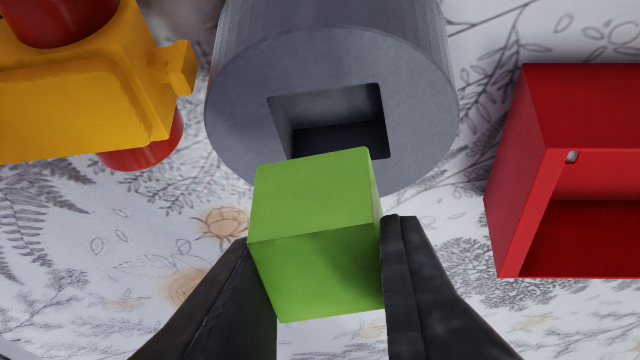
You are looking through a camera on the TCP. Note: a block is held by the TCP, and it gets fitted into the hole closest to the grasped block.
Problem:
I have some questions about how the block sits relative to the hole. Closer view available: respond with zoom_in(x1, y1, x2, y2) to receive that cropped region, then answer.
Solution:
zoom_in(160, 0, 500, 340)
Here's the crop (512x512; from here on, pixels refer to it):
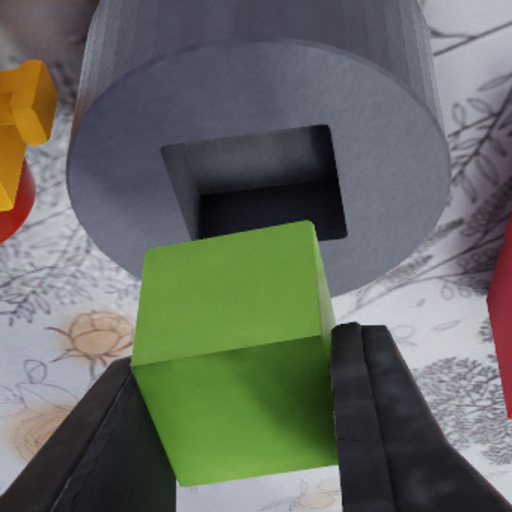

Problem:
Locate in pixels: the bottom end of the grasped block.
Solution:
[246, 296]

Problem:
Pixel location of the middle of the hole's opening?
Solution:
[258, 194]

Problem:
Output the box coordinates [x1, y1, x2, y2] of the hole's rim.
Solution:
[158, 123, 348, 255]

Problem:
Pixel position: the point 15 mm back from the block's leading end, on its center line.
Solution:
[246, 365]

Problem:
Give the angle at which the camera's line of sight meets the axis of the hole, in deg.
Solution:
46

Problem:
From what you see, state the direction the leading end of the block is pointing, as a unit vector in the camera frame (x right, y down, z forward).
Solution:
[0.00, -0.62, 0.78]

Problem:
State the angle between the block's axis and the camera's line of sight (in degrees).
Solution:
40

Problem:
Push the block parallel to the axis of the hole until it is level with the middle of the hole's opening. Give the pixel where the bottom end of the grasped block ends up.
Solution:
[247, 185]

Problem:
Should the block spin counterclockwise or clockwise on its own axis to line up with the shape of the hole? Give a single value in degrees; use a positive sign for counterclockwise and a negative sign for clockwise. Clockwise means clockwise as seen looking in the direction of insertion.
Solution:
-2

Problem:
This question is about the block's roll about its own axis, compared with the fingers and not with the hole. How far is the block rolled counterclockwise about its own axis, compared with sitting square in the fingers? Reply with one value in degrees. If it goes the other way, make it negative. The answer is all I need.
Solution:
1

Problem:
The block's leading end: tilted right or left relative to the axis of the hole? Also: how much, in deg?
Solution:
0°

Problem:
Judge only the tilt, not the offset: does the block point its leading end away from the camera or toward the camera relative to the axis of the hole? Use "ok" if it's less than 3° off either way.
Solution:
Away

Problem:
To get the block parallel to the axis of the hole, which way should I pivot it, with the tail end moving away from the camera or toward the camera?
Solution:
Away

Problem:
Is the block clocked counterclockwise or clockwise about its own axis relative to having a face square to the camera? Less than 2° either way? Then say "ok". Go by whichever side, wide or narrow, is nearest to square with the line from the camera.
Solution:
Counterclockwise

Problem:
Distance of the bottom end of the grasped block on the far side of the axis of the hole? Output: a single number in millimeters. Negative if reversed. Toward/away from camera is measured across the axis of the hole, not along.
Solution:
-2

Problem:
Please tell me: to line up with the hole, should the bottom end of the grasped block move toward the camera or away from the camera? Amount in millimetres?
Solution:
2 mm away

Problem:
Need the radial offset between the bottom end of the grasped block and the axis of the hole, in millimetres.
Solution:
3
